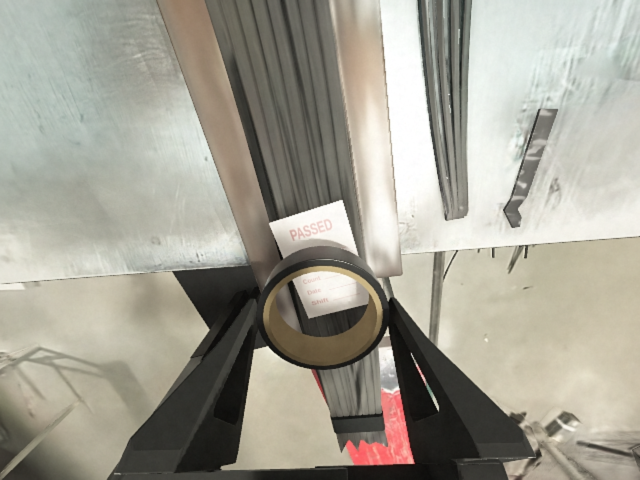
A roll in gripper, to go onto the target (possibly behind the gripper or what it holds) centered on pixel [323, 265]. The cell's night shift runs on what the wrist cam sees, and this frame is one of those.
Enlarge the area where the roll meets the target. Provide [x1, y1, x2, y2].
[170, 130, 450, 410]
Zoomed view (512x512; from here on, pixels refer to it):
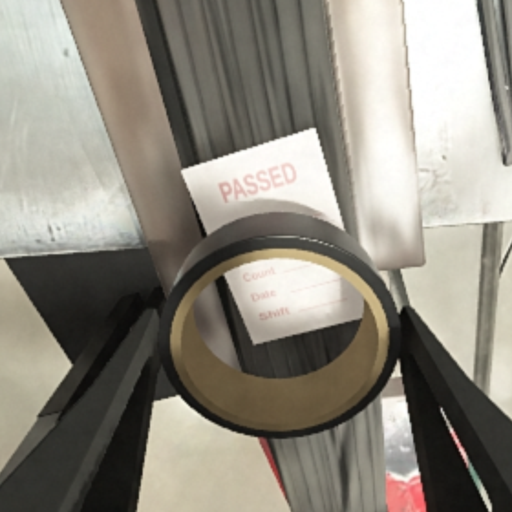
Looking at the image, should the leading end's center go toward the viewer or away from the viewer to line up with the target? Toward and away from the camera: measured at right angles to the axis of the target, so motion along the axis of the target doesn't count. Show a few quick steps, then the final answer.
Leading end at [278, 310], target at [281, 248]
Gap along the axis ≈ 18.7 mm
Pushed straight on, it lands at [279, 284]
Its miss has a component of 35.8 px away from the viewer
Scale that way ≈ 2.02 px/mm
Offset = 35.8 / 2.02 = 17.7 mm
So: toward
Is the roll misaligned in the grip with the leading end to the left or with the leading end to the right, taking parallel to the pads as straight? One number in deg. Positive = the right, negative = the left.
0
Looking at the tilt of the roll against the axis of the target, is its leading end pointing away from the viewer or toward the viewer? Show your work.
Leading end at [278, 310]
20 mm back along its center line: [279, 343]
If it were straight, that would be at [276, 344]
The difference has a component of 1.7 px toward the viewer
At about 2.32 px/mm, that's 1.7 / 2.32 = 0.7 mm
Its back end leans asin(0.7 / 20) = 2° that way, so its leading end points away from the viewer
So: away
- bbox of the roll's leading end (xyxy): [173, 210, 383, 393]
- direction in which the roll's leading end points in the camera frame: [-0.01, -0.31, 0.95]
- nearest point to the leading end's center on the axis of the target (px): [280, 271]
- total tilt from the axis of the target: 3 degrees
